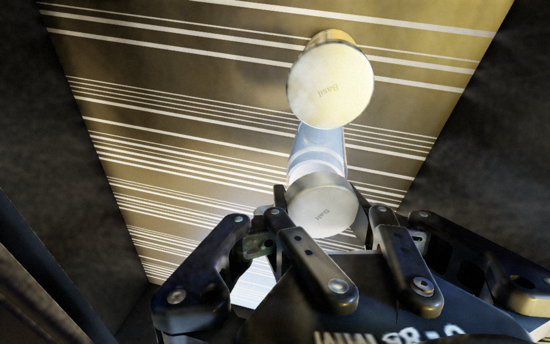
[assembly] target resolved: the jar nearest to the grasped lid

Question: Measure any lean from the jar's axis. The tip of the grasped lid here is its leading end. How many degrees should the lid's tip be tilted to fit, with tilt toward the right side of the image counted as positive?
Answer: 13°

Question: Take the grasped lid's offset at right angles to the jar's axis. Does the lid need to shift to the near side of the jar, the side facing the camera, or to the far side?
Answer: near

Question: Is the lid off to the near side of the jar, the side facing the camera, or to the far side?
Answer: far

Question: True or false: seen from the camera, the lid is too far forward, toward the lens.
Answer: False

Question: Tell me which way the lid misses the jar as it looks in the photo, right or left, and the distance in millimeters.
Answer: Right, 2.6 millimeters
